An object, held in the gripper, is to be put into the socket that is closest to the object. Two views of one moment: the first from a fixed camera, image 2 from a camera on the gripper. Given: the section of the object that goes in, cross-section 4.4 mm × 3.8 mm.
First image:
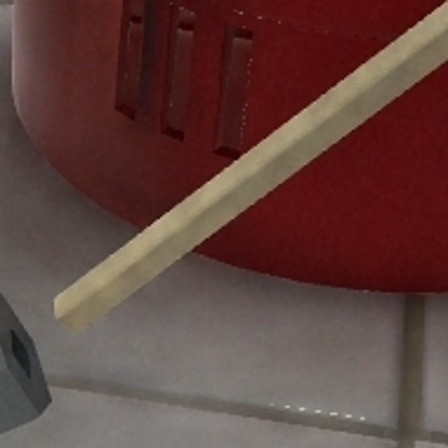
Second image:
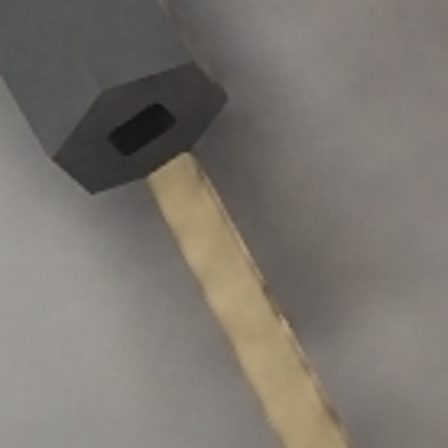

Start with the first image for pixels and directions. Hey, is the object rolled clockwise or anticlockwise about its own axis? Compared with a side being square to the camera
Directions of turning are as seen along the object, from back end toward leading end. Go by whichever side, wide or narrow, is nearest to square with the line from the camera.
Anticlockwise
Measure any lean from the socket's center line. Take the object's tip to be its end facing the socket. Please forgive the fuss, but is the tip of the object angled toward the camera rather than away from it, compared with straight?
No
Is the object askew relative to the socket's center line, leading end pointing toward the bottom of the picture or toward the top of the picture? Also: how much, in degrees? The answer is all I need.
Down, 12 degrees
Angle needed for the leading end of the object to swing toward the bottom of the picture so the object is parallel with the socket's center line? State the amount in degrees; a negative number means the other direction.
-12
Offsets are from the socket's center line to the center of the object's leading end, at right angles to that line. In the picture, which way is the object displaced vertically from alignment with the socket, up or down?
Up
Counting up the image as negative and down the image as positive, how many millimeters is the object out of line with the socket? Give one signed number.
-1.9 mm
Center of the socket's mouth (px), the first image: [20, 353]
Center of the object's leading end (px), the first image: [65, 316]
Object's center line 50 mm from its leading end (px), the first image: [404, 62]
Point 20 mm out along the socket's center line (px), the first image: [171, 287]
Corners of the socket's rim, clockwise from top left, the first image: [9, 325], [28, 353], [31, 382], [12, 353]
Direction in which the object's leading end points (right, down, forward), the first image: [-0.76, 0.56, 0.32]
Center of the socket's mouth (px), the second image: [141, 129]
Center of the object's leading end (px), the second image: [175, 177]
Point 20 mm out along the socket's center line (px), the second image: [249, 308]
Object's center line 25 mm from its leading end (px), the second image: [283, 379]
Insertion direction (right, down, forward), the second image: [-0.49, -0.76, 0.43]
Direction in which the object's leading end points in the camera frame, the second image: [-0.40, -0.65, 0.65]
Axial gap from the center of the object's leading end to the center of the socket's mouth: 6.9 mm
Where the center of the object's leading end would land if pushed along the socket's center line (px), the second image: [139, 116]
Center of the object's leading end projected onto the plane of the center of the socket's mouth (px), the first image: [13, 339]
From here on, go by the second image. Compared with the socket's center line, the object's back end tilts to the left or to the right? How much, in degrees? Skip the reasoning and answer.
Left, 2 degrees
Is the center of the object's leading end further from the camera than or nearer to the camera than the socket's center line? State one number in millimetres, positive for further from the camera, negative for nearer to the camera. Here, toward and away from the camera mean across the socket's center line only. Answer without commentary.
-1.9
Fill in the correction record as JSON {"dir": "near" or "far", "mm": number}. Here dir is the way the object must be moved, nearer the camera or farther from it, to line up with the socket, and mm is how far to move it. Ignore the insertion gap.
{"dir": "far", "mm": 1.9}
